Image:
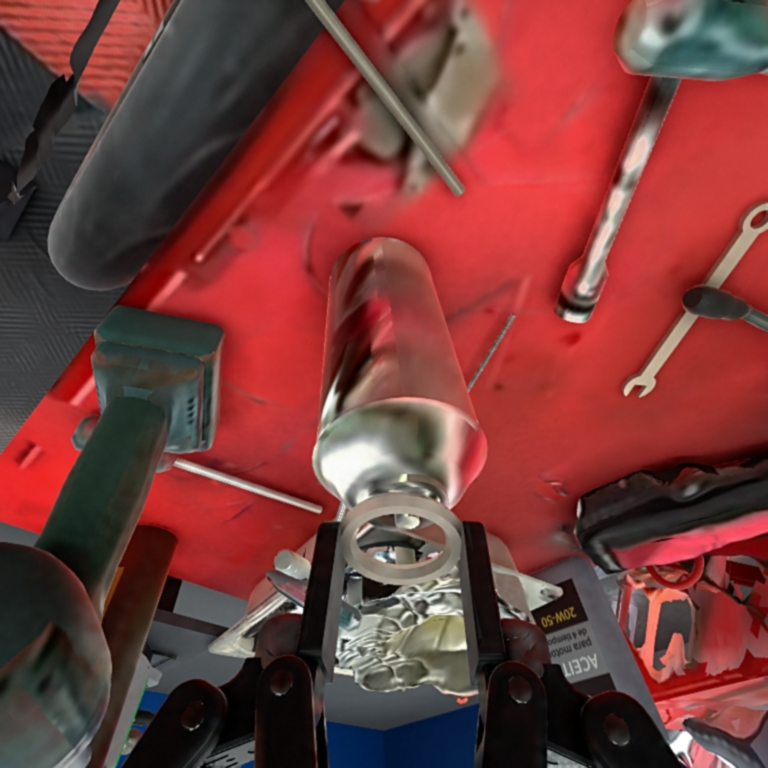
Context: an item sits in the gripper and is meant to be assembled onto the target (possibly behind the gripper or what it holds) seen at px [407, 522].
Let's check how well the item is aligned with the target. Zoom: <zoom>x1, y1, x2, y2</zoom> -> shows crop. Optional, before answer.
<zoom>300, 430, 500, 630</zoom>
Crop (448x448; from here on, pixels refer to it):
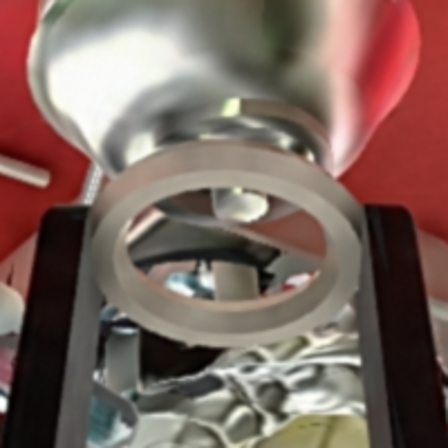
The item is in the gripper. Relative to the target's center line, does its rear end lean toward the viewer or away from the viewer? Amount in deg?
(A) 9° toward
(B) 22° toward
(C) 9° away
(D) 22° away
A
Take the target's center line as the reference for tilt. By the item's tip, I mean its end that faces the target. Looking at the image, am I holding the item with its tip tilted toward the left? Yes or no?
No
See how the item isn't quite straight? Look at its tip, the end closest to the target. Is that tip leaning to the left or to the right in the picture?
Right
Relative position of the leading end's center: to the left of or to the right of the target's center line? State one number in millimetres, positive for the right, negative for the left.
-2.5
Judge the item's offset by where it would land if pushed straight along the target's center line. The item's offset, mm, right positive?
-2.5 mm
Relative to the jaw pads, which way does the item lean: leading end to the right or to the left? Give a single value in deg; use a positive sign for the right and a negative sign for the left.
0
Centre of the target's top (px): [240, 208]
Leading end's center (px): [226, 232]
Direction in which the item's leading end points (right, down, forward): [0.05, -0.52, 0.85]
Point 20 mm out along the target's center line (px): [256, 344]
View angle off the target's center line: 59°
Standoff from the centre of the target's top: 3.6 mm
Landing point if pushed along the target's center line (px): [224, 210]
